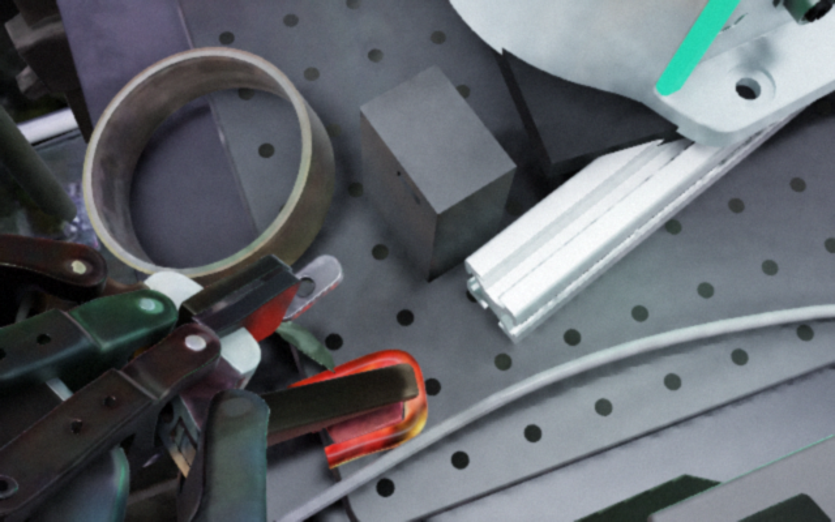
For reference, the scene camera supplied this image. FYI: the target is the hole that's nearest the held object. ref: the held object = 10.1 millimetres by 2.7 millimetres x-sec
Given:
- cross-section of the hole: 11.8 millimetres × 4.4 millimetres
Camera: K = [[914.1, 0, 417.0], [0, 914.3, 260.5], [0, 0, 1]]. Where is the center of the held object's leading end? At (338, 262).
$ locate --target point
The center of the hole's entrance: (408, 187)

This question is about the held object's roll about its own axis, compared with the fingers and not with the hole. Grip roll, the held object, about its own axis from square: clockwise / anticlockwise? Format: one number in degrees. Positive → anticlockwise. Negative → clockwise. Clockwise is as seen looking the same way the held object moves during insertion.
8

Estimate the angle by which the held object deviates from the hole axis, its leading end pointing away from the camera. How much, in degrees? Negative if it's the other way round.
-6

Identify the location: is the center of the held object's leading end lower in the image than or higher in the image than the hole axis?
lower

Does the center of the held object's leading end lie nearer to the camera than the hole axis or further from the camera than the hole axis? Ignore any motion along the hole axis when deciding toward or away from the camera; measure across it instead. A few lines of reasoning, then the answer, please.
Leading end at (338, 262), hole at (408, 187)
Gap along the axis ≈ 30.3 mm
Pushed straight in, it lands at (426, 208)
Its miss has a component of 5.1 px nearer to the camera
Scale that way ≈ 0.9 px/mm
Offset = 5.1 / 0.9 = 5.7 mm
=> nearer

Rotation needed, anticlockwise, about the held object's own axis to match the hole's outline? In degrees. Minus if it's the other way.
-5

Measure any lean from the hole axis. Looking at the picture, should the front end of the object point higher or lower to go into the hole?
lower
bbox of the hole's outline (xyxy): [397, 169, 419, 206]
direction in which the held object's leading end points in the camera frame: [0.78, -0.61, 0.11]
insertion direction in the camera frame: [0.83, -0.51, 0.23]
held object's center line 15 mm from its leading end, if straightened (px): (293, 289)
